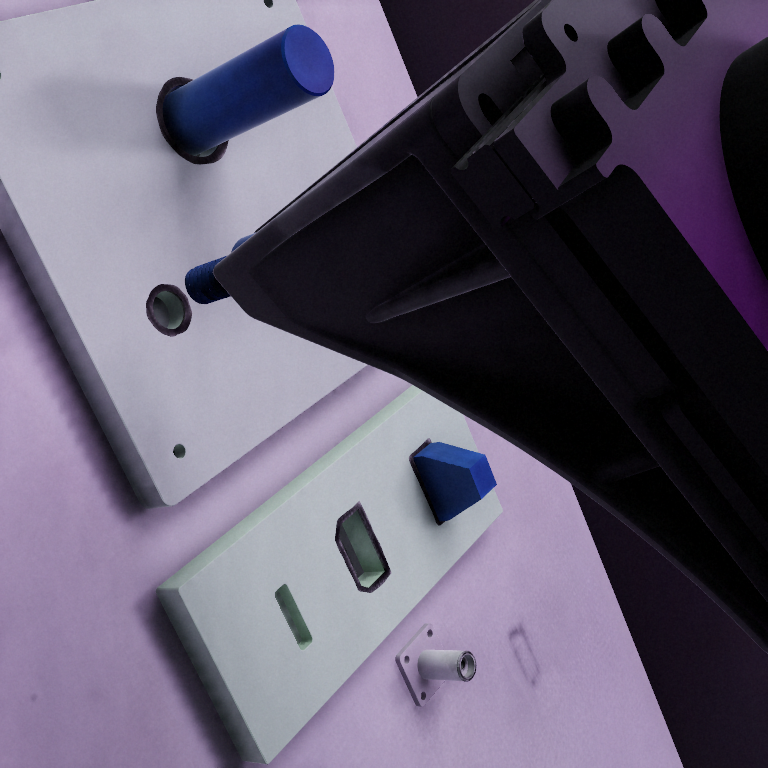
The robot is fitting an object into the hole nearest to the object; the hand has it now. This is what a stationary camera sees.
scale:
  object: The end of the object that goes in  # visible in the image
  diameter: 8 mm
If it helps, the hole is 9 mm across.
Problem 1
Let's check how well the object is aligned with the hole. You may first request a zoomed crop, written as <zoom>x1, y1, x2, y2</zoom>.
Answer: <zoom>20, 210, 220, 410</zoom>
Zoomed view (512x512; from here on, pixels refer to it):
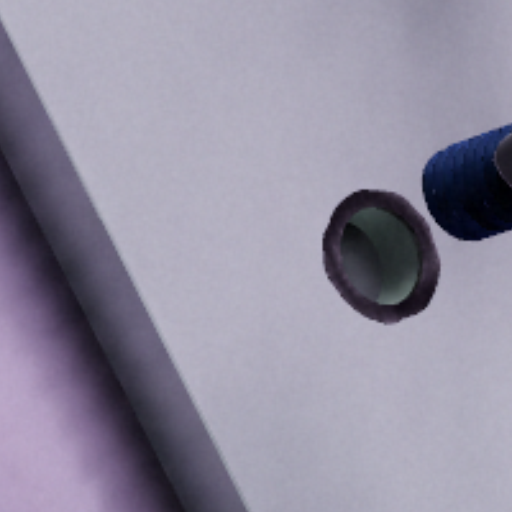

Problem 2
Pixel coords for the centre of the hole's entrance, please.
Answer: (382, 255)

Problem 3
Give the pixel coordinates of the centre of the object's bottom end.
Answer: (461, 194)

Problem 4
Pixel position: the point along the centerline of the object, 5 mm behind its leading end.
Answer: (500, 181)

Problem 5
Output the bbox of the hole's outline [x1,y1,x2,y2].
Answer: [340, 206, 423, 304]

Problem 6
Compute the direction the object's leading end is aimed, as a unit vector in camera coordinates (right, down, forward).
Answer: [-0.74, 0.15, 0.65]

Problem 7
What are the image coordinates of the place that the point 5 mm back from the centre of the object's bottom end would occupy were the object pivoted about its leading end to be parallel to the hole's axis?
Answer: (499, 181)

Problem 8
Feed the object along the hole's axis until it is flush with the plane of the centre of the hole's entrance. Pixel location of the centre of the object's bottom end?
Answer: (289, 251)

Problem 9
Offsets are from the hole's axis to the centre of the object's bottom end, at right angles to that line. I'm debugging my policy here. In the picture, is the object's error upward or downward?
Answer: Upward

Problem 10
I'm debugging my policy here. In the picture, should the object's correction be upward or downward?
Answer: Downward

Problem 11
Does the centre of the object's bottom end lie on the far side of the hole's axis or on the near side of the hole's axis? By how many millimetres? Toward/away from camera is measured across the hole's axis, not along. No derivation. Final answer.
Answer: 9.5 mm to the near side

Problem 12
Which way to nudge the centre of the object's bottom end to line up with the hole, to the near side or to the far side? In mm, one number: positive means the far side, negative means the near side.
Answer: 9.5

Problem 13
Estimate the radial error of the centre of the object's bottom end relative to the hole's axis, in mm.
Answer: 9.9
